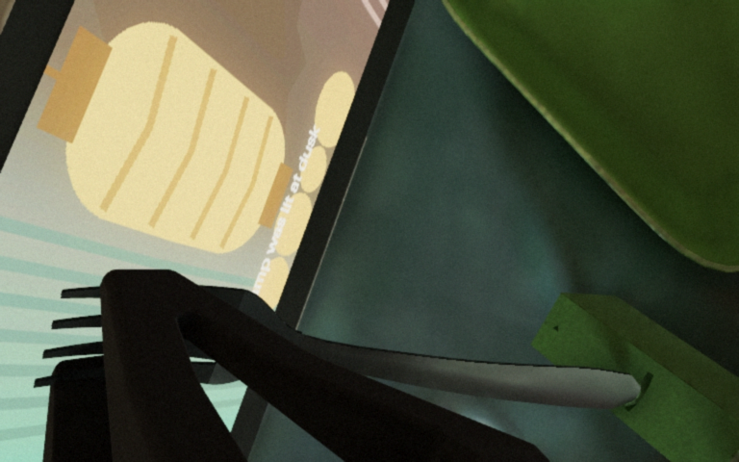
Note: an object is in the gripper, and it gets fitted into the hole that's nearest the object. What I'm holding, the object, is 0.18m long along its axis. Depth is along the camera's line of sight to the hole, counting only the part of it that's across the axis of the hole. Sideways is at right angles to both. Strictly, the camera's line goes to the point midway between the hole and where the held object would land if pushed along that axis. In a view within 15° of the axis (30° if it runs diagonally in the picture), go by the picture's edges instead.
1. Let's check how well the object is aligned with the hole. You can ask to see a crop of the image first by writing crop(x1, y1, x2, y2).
crop(550, 322, 690, 462)
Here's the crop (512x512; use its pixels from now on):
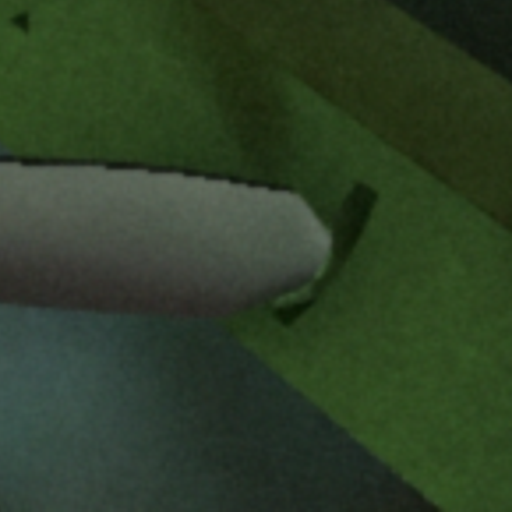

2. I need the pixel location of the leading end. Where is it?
x=314, y=263

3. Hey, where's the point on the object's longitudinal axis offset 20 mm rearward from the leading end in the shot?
x=178, y=245

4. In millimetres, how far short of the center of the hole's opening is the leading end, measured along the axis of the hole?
3.3 mm

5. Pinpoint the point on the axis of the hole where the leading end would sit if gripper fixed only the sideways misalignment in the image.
x=311, y=260

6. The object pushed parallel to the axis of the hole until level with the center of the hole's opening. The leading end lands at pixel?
x=329, y=260

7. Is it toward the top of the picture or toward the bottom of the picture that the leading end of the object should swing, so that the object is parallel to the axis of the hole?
up

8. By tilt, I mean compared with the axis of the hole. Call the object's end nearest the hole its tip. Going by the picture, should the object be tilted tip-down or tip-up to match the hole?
tip-up

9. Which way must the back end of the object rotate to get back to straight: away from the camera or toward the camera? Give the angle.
Toward the camera, 8°
